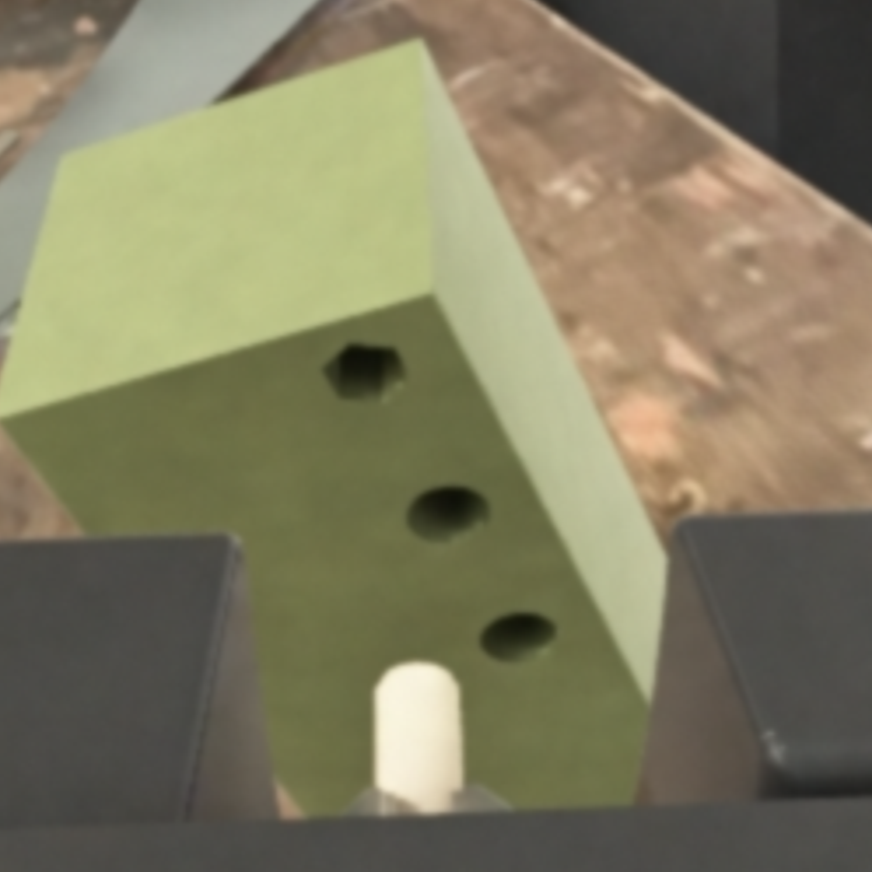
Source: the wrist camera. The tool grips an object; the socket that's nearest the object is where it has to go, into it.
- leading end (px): (417, 673)
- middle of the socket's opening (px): (448, 515)
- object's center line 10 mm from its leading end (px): (419, 783)
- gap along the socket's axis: 15.1 mm
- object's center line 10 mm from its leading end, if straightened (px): (419, 773)
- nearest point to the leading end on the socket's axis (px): (454, 645)
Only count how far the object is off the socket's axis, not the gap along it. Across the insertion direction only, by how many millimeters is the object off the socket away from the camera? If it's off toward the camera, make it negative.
+4.5 mm
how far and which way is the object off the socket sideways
3.9 mm left
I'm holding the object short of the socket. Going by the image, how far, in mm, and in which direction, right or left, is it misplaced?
3.9 mm, left
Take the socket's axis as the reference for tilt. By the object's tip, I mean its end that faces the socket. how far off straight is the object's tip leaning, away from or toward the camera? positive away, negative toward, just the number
-13°
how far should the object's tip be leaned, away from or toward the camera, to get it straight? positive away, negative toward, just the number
+13°
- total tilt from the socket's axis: 13 deg
